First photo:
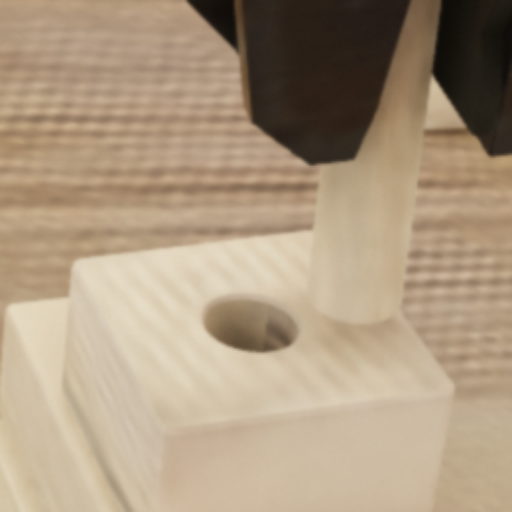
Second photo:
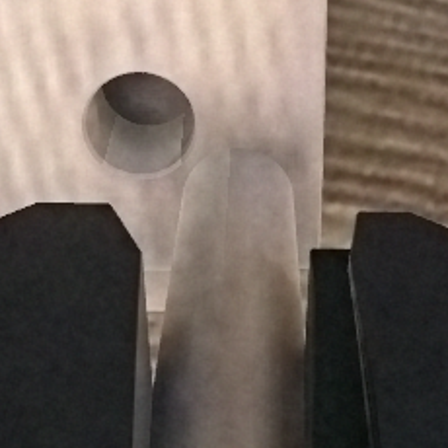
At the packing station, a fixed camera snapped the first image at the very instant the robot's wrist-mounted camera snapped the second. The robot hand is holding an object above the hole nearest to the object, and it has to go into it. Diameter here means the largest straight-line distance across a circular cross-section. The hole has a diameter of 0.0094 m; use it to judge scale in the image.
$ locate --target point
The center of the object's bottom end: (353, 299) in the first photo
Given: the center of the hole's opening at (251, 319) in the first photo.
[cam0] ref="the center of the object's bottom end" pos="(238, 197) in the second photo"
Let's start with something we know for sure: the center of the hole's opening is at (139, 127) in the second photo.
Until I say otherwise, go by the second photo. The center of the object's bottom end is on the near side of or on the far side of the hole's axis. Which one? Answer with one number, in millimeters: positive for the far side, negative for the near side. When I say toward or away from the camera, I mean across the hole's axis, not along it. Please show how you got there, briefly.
The second photo: leading end at (238, 197), hole at (139, 127)
The first photo: leading end at (353, 299), hole at (251, 319)
Let g be the gap along the axis, d the offset away from the second photo's camera, and s the offset to the right in the second photo
s ≈ 8.9 mm
In the second photo it looks 3.9 mm out along the axis: 0.37 g + 0.92 d - 0.13 s = 3.9
In the first photo it looks 3.4 mm out along the axis: 0.82 g - 0.54 d + 0.19 s = 3.4
Solving: g = 4.5 mm, d = 3.7 mm
Answer: 3.7
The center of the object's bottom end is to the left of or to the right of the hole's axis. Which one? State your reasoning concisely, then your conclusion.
Leading end at (238, 197), hole at (139, 127)
Gap along the axis ≈ 4.5 mm
Pushed straight in, it lands at (237, 175)
Its miss has a component of 102.2 px right
Scale that way ≈ 11.55 px/mm
Offset = 102.2 / 11.55 = 8.8 mm
Answer: Right
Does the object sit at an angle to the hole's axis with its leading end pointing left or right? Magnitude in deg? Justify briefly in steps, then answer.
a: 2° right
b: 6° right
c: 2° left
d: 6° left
Leading end at (238, 197)
30 mm back along its center line: (229, 414)
If it were straight, that would be at (243, 417)
The difference has a component of 14.1 px left
At about 17.24 px/mm, that's 14.1 / 17.24 = 0.8 mm
Its back end leans asin(0.8 / 30) = 2° that way, so its leading end points right
Answer: a
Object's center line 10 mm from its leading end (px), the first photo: (364, 212)
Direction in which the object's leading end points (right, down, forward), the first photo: [-0.04, 0.89, 0.46]
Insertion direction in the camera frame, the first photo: [-0.07, 0.88, 0.46]
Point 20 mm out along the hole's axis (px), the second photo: (116, 234)
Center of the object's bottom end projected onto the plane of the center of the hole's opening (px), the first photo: (348, 336)
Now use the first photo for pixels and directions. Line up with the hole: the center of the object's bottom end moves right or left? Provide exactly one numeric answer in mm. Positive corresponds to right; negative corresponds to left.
-9.6
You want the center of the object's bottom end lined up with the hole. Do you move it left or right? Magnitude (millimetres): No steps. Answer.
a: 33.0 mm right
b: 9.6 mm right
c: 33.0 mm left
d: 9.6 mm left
d
